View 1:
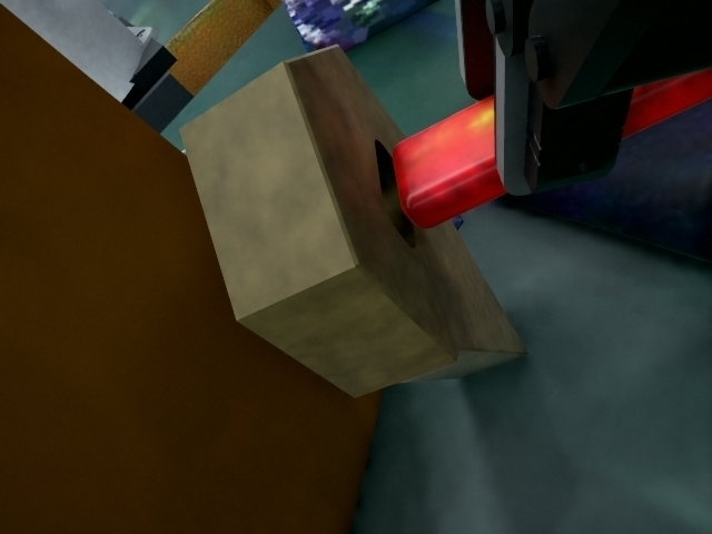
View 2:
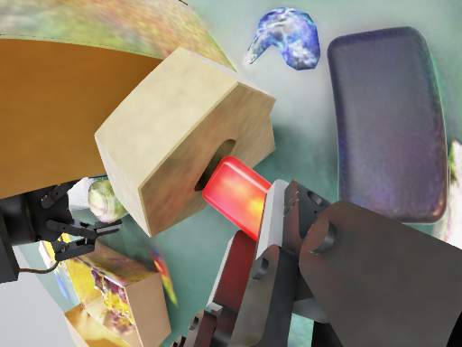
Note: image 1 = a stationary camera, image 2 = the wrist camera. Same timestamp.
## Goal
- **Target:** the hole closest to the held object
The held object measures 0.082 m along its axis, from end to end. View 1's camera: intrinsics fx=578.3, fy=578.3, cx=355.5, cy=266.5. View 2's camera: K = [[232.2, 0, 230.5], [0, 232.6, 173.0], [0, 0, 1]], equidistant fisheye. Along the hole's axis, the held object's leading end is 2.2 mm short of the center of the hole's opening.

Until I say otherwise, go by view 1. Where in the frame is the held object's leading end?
[400, 190]
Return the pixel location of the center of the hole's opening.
[394, 191]
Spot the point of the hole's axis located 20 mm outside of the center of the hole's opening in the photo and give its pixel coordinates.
[469, 154]
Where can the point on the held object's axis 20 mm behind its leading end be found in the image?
[478, 152]
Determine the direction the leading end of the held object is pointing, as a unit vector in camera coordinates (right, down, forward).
[-0.86, 0.39, 0.33]
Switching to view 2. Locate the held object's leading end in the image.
[213, 174]
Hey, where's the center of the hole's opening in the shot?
[214, 166]
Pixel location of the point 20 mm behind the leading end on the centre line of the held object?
[250, 203]
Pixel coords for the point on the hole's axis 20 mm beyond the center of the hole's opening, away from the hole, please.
[249, 196]
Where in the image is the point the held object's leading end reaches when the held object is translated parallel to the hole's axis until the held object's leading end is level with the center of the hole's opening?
[210, 171]
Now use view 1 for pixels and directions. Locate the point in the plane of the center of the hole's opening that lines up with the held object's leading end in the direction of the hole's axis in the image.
[392, 194]
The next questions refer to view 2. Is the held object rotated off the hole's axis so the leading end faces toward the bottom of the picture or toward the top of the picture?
down
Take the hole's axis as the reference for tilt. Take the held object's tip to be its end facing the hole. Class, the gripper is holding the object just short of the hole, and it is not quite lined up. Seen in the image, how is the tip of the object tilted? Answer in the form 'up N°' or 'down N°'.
down 3°
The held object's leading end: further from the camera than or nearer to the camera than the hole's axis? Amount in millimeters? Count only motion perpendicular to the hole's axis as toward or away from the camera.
nearer, 0.4 mm
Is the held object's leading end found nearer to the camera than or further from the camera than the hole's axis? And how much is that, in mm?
nearer, 0.4 mm
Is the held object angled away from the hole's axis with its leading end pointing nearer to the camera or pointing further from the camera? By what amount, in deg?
nearer, 1 degree
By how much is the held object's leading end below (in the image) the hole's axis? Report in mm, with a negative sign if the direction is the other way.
2.8
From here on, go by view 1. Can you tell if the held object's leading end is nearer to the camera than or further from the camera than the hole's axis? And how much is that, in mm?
nearer, 2.8 mm
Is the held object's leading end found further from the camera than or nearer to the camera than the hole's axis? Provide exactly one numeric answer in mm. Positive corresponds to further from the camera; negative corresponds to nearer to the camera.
-2.8
